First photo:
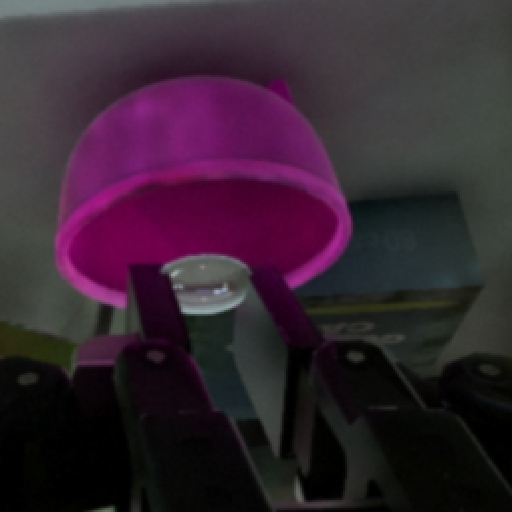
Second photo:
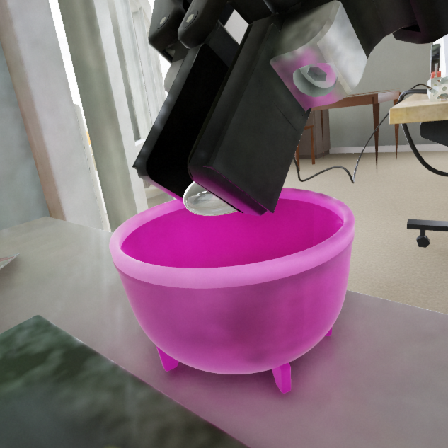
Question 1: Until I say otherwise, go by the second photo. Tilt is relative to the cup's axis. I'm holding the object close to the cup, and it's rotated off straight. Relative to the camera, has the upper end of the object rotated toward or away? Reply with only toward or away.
toward
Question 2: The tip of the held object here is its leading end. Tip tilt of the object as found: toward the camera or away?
As found, the tip is tilted 2° away from the camera.
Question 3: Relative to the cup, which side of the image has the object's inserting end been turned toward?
Right
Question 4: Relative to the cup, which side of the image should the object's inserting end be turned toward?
Left
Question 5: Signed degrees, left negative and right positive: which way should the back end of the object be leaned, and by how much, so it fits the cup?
+3°
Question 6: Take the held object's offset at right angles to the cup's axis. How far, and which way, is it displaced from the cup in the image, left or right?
0.7 mm left
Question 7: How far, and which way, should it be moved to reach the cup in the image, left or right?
0.7 mm right
